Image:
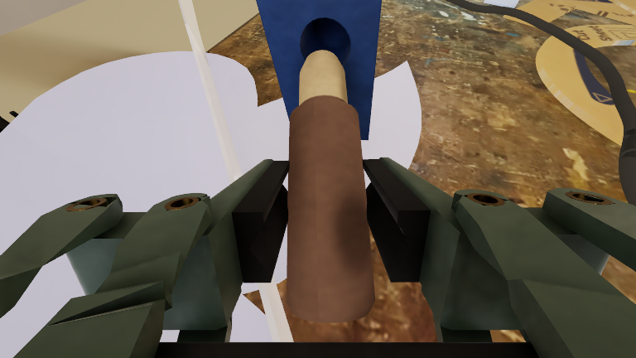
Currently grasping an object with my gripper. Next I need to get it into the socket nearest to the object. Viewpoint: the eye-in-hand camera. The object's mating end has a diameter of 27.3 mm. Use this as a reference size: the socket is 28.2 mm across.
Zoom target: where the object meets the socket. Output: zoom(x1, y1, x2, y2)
zoom(80, 0, 420, 340)
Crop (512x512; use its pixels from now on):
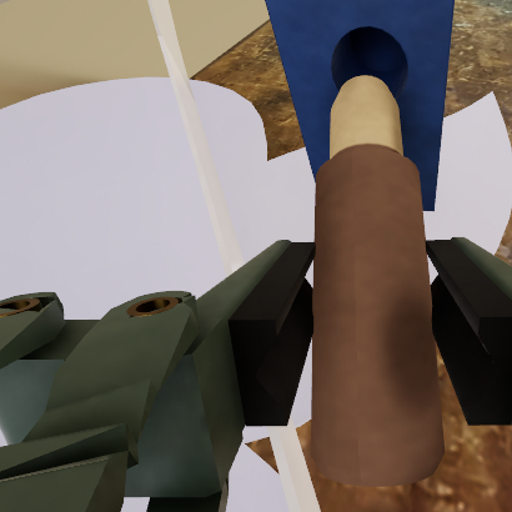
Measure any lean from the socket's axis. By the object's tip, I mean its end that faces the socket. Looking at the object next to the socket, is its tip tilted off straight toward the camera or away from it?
Its tip is tilted off toward the camera.
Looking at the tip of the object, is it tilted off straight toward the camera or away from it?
Toward
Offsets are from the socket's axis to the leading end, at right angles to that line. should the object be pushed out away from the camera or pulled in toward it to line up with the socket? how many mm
pulled in toward the camera, 3.4 mm
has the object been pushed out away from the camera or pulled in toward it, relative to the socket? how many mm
pushed out away from the camera, 3.4 mm
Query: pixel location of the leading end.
[363, 94]
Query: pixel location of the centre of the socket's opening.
[369, 72]
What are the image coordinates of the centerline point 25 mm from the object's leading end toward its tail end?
[366, 154]
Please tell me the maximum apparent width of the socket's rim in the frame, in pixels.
84 px
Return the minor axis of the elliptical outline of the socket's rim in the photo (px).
76 px
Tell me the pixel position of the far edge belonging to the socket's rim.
[356, 106]
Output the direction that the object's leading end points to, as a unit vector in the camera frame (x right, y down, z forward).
[-0.03, -0.96, 0.27]
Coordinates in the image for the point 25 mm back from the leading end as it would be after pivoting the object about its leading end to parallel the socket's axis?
[349, 134]
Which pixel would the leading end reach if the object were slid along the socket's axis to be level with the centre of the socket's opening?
[368, 82]
